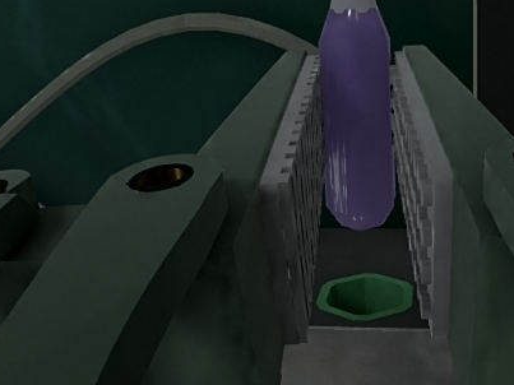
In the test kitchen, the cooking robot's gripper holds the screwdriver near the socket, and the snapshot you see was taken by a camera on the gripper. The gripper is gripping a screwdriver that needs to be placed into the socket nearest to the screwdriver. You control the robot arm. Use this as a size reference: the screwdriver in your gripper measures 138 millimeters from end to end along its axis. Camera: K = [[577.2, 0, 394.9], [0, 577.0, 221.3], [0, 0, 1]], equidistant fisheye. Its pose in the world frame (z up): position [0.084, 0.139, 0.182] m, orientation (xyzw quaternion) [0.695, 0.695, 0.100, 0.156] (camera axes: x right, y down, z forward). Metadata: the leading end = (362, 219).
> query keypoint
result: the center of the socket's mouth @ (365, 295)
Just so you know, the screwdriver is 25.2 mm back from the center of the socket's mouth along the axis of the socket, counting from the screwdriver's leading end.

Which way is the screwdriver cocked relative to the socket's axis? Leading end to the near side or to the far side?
Far side
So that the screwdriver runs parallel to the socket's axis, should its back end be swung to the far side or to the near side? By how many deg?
5° to the far side
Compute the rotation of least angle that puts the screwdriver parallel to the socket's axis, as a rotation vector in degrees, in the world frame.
[0, -5, 0]
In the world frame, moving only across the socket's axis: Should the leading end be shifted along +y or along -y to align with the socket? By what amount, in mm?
1.5 mm -y
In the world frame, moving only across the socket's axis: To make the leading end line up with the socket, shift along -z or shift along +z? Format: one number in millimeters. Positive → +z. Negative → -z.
-10.4
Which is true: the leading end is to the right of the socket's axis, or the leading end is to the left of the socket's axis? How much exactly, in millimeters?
0.0 mm
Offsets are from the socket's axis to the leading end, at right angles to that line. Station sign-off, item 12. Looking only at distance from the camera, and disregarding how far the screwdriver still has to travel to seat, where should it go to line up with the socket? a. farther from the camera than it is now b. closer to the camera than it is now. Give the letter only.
a
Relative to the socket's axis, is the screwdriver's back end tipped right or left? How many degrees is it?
1° left
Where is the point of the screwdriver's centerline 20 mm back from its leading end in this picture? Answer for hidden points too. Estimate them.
(358, 136)
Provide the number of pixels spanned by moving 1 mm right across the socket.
3.8
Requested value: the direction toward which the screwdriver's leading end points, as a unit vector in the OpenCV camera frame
[0.02, 0.90, 0.43]
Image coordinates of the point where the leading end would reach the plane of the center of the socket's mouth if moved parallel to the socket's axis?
(366, 315)
